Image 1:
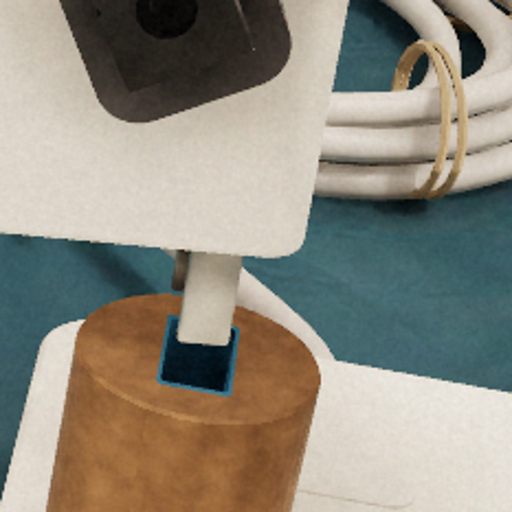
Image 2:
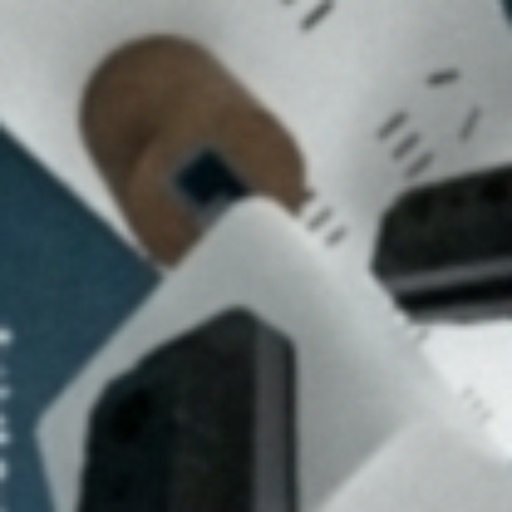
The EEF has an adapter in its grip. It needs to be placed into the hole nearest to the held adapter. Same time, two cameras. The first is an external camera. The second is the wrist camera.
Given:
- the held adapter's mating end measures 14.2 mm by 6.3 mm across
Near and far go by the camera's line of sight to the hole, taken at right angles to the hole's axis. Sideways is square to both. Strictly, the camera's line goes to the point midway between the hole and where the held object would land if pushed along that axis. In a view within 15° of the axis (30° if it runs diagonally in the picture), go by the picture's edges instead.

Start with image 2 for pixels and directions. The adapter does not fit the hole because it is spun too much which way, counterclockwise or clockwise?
counterclockwise
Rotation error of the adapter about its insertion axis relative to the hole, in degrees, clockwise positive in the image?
-8
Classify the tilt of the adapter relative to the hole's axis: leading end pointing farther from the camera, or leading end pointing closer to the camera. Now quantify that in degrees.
0 degrees
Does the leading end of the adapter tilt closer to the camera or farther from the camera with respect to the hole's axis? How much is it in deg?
0 degrees
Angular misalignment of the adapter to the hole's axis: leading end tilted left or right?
right
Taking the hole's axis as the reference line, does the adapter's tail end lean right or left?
left
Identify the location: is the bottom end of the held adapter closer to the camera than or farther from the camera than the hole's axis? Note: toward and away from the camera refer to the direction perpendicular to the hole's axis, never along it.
farther
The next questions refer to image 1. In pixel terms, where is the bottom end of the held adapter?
(198, 316)
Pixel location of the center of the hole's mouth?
(198, 354)
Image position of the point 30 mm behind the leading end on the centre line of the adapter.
(235, 96)
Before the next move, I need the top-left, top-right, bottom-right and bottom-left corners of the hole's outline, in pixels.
(171, 317), (236, 329), (227, 393), (160, 380)
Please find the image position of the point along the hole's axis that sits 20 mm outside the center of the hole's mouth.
(227, 213)
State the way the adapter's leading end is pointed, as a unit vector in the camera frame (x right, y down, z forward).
[-0.10, 0.85, 0.52]
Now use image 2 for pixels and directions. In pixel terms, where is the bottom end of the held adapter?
(238, 229)
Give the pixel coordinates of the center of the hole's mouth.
(221, 198)
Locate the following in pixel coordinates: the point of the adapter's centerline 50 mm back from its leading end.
(369, 426)
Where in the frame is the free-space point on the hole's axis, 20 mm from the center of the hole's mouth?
(264, 257)
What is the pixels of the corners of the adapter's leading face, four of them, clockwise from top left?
(220, 190), (280, 238), (254, 265), (193, 220)
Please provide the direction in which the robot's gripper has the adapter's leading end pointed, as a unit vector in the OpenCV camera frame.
[-0.38, -0.60, 0.70]
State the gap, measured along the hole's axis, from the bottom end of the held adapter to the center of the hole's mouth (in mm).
6.5 mm
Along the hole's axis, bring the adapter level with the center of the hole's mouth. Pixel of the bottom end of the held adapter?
(224, 211)
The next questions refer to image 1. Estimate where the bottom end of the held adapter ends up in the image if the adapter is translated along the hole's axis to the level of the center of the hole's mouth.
(189, 362)
